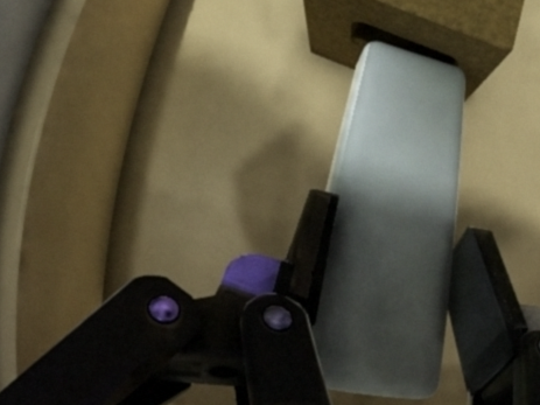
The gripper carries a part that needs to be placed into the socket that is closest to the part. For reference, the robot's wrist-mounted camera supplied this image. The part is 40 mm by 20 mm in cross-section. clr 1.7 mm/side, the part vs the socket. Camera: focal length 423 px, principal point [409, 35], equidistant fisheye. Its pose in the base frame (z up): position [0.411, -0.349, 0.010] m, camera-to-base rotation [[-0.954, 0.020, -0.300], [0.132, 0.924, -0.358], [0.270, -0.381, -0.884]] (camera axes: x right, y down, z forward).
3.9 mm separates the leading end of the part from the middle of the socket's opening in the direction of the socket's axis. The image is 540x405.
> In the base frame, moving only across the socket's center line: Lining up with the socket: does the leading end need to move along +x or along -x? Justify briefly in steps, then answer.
Move right ≈ -5.1 mm, along [-0.88, 0.46, 0.13]
Move to the far side ≈ 0.9 mm, along [-0.11, 0.06, -0.99]
x: -5.1 × -0.88 + 0.9 × -0.11 = 4.4 mm
Answer: +x

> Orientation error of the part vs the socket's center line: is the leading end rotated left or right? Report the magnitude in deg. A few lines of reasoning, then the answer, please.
Leading end at [411, 64]
50 mm back along its center line: [392, 186]
If it were straight, that would be at [364, 187]
The difference has a component of 23.9 px right
At about 3.02 px/mm, that's 23.9 / 3.02 = 7.9 mm
Its tail end leans asin(7.9 / 50) = 9° that way, so its leading end points left
Answer: 9° left

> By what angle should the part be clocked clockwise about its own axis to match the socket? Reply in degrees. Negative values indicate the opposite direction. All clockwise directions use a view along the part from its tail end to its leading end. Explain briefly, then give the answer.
Across its leading end, its midline runs from [365, 49] to [455, 78]
Matched to the socket, that would run from [364, 53] to [458, 75]
So it's rolled about 7° clockwise
Answer: -7

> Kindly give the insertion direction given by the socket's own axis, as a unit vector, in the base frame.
[-0.46, -0.89, 0.00]

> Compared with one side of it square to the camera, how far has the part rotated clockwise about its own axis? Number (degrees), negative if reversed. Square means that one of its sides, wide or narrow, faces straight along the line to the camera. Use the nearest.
+15

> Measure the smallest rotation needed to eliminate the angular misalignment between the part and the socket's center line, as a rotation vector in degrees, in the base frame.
[-14, 8, -7]

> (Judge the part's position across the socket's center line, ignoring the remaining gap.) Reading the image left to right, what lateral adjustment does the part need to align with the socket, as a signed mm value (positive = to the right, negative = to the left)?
-5.1 mm

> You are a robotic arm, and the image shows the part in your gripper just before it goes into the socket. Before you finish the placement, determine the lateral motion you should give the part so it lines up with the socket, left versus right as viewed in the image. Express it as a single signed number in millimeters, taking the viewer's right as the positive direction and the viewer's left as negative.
-5.1 mm

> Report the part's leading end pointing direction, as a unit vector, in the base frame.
[-0.33, -0.90, -0.28]

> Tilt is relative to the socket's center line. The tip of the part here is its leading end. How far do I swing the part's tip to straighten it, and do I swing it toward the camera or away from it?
15°, toward the camera

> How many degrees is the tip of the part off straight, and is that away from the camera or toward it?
15°, away from the camera

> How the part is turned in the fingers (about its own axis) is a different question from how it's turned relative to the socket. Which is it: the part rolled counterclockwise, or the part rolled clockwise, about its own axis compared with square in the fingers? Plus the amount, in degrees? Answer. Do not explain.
0°

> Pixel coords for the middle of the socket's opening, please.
[402, 51]

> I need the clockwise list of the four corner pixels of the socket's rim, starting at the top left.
[351, 17], [462, 60], [447, 81], [349, 44]

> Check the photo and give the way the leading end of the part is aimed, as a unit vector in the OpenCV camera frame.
[0.12, -0.73, 0.67]

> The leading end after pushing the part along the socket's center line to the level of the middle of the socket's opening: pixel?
[415, 55]
